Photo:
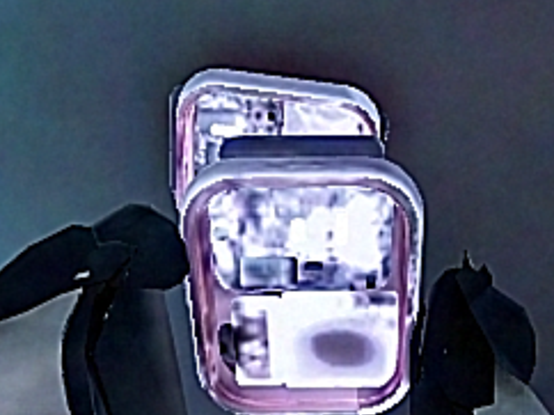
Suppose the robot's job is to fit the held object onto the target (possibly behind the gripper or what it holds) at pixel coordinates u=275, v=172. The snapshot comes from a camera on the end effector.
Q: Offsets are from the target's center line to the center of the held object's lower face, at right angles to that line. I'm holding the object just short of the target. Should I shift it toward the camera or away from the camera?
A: I should shift it away from the camera.
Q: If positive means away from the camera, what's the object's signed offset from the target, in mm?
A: -4.4 mm
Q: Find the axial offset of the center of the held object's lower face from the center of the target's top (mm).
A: 48.1
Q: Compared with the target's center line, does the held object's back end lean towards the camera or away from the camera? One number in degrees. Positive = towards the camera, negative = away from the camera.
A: 5
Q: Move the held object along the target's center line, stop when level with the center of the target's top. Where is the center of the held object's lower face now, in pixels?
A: (310,158)
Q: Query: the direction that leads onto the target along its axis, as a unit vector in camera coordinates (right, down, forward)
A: [-0.02, -0.61, 0.79]
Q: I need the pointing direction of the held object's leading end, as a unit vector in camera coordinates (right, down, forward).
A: [-0.02, -0.54, 0.84]
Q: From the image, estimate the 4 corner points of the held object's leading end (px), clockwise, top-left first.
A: (195,133), (406,132), (396,386), (223,388)
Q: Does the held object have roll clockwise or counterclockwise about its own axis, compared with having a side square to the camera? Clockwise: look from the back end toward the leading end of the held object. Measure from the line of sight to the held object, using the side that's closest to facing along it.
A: Counterclockwise
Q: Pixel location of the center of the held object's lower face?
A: (305,272)
